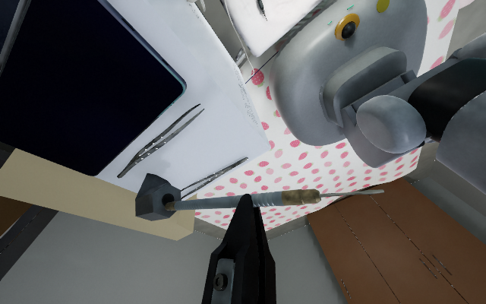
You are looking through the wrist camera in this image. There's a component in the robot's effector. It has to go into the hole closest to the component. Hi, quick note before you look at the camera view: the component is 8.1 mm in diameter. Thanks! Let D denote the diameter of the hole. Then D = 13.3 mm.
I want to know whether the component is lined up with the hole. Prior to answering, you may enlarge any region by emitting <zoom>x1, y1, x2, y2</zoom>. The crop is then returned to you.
<zoom>120, 150, 220, 250</zoom>
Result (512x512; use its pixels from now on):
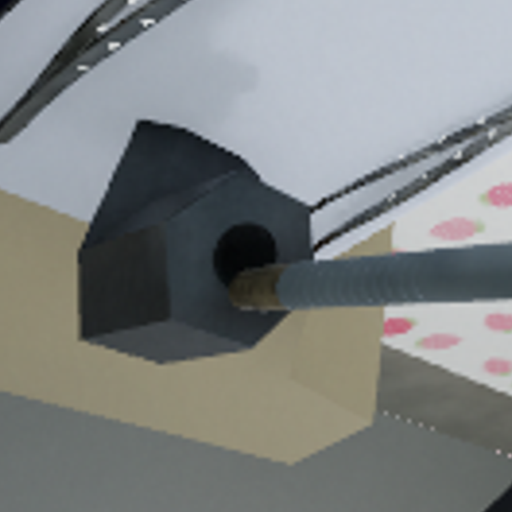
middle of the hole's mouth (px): (246, 256)
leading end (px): (243, 289)
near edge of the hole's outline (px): (213, 264)
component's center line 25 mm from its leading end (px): (320, 284)
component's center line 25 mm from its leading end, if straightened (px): (321, 271)
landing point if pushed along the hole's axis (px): (239, 290)

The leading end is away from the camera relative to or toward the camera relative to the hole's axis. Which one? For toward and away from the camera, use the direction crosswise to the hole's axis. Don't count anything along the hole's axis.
toward

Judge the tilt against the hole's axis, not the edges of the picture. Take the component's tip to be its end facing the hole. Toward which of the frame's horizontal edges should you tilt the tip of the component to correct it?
Toward the bottom edge
